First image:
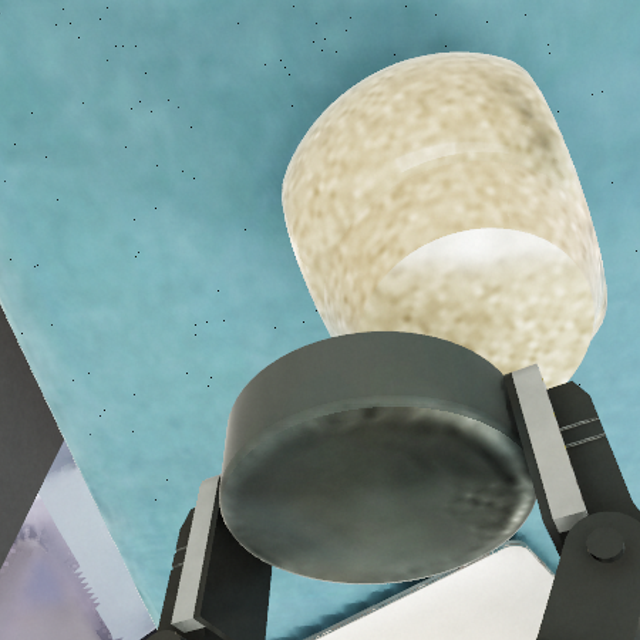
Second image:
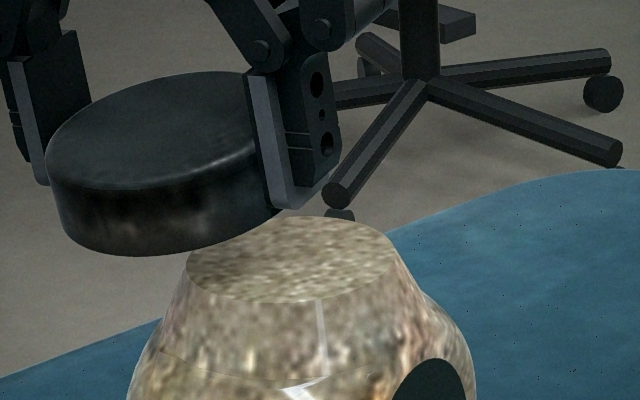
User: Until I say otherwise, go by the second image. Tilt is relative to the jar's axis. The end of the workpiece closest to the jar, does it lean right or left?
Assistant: It leans right.
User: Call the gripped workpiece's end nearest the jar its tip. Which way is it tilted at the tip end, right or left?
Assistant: right
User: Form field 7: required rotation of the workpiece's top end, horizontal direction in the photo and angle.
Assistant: Right, 7°
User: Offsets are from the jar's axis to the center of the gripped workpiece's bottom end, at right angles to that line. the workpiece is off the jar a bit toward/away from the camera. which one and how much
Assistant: away, 12.4 mm
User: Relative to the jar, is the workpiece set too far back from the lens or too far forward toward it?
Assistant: Too far back from the lens, 12.4 mm.
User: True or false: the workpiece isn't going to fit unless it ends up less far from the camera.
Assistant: True
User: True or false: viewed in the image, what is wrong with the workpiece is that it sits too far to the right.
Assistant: False
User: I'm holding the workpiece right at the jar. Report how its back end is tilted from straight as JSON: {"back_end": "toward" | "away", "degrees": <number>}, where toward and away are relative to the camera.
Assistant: {"back_end": "toward", "degrees": 5}
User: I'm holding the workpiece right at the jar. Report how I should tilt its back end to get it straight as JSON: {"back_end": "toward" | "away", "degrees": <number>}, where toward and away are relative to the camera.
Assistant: {"back_end": "away", "degrees": 5}
